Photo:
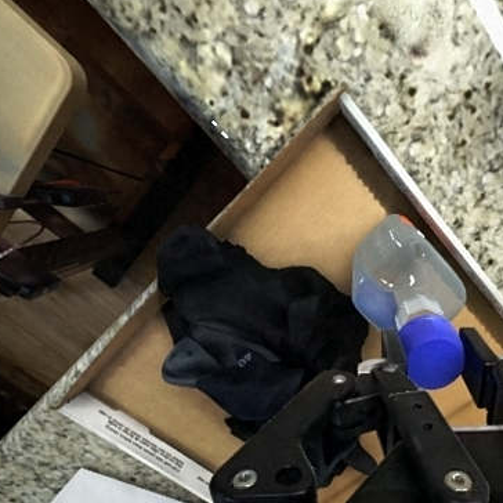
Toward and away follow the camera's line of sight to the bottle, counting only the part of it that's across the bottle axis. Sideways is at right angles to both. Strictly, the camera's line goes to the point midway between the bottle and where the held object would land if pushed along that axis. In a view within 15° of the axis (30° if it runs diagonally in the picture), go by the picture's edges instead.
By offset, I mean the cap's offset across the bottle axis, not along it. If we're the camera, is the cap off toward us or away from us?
away from us
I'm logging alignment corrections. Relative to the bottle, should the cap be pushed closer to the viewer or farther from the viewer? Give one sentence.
It should be pushed closer to the viewer.
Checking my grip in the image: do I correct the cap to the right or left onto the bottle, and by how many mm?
Right, 1.8 mm
